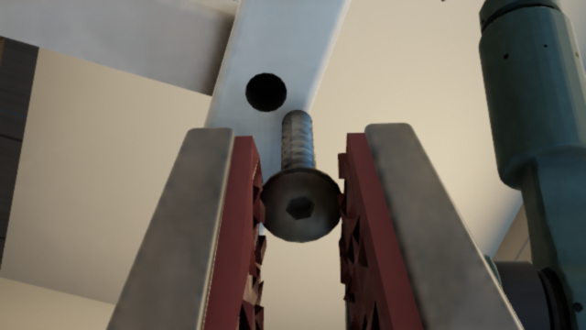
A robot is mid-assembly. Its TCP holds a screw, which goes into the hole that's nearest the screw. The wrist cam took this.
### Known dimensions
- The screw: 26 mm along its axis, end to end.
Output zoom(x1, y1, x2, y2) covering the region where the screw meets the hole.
zoom(200, 10, 430, 240)
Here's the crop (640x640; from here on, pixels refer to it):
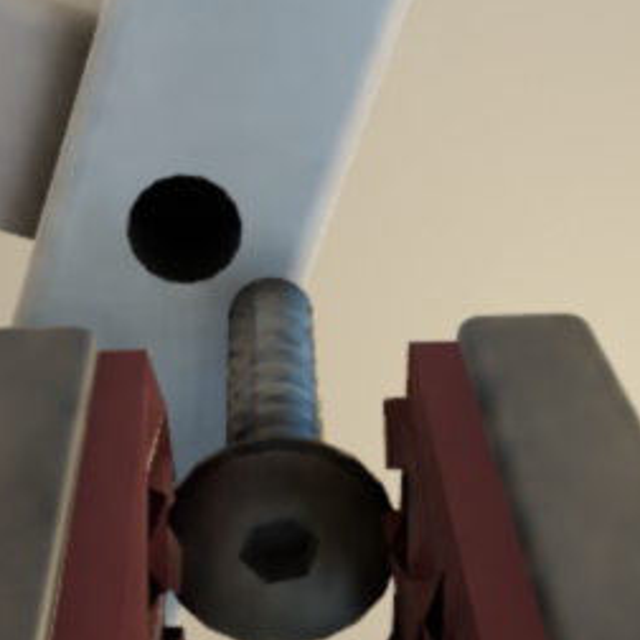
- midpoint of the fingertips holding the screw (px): [280, 517]
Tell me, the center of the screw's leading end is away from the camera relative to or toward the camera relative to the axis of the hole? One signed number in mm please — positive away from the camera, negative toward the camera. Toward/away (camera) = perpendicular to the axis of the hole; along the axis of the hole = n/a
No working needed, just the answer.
4.3
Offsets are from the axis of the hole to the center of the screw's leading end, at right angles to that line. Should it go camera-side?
Yes.
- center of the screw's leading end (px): [270, 312]
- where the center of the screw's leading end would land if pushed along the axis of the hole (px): [270, 301]
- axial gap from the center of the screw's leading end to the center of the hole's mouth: 1.7 mm
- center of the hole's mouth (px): [184, 230]
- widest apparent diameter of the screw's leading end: 86 px
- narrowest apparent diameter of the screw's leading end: 78 px
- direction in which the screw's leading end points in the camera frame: [-0.01, -0.45, 0.89]
